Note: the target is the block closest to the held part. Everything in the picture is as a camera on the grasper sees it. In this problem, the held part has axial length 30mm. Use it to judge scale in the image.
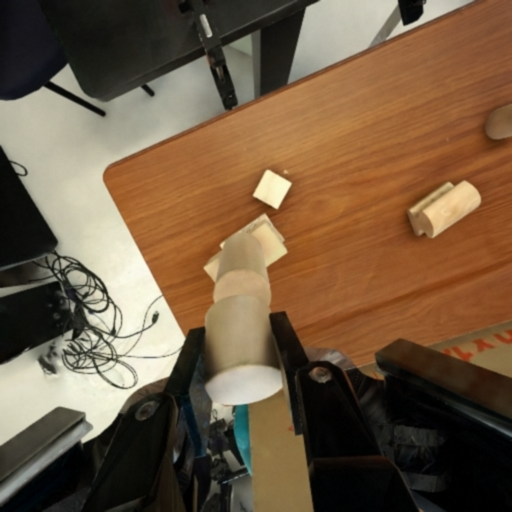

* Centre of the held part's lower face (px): [238, 316]
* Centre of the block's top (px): [242, 296]
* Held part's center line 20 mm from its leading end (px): [242, 359]
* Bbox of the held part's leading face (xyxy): [205, 293, 270, 335]
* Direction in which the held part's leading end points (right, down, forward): [-0.14, -0.61, 0.78]
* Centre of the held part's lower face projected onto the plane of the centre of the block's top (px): [242, 295]

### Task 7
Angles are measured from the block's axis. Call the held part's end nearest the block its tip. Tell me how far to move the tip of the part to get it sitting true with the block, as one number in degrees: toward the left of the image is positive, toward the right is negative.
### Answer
-12°

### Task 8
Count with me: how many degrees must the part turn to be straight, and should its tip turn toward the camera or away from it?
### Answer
22 degrees, away from the camera.

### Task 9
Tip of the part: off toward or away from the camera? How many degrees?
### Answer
Toward, 22°
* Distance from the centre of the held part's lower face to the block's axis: 0.7 mm
